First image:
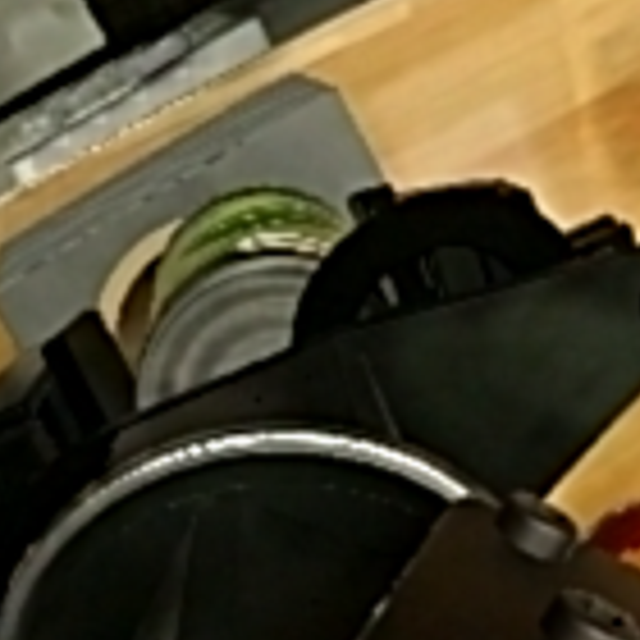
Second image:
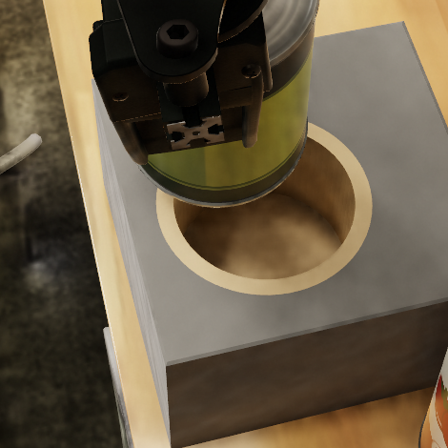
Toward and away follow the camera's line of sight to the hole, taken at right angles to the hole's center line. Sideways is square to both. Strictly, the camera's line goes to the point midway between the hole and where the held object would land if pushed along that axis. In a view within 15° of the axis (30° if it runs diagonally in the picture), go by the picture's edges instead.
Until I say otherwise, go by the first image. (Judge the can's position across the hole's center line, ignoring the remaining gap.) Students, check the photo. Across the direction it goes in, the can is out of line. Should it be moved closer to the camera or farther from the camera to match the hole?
Farther

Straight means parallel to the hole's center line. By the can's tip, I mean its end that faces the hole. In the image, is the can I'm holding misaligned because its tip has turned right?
Yes

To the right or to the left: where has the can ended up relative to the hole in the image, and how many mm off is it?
To the right, 12.5 mm
